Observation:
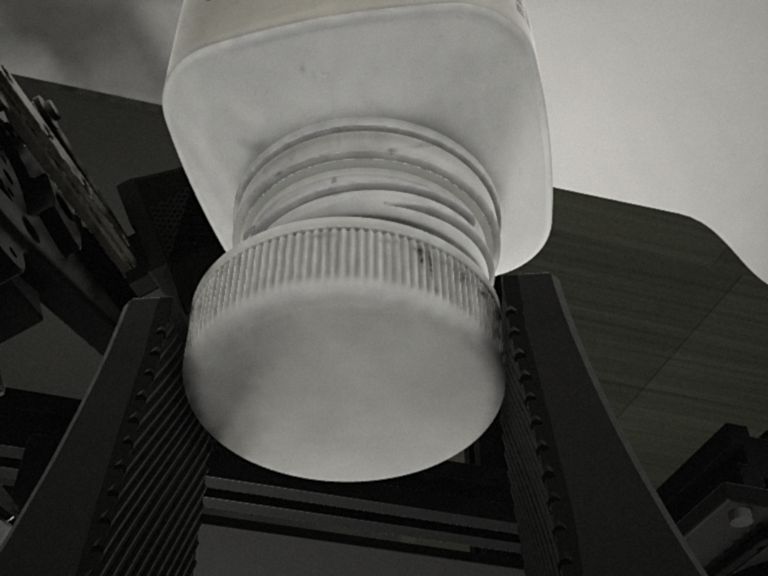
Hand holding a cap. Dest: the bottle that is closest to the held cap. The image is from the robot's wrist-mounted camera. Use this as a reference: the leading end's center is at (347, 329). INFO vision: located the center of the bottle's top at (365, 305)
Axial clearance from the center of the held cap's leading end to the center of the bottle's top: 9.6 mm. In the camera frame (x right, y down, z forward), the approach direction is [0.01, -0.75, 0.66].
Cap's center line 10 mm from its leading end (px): (345, 391)
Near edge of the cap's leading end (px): (349, 215)
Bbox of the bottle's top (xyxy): [239, 215, 490, 379]
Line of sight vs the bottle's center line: 49 degrees
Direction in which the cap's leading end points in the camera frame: [-0.01, -0.73, 0.68]
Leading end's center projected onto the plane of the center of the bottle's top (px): (349, 274)
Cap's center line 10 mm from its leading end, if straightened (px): (344, 392)

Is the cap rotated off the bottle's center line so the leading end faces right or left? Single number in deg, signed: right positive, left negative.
-1

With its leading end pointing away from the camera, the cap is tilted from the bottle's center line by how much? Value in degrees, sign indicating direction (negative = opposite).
2

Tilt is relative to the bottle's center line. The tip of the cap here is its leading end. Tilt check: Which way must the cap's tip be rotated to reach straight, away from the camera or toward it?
The tip must be rotated 2° toward the camera.

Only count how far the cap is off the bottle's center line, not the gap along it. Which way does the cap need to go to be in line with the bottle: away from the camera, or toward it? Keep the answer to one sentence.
It needs to go away from the camera.

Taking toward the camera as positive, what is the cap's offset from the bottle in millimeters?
6.4 mm
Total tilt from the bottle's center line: 2 degrees
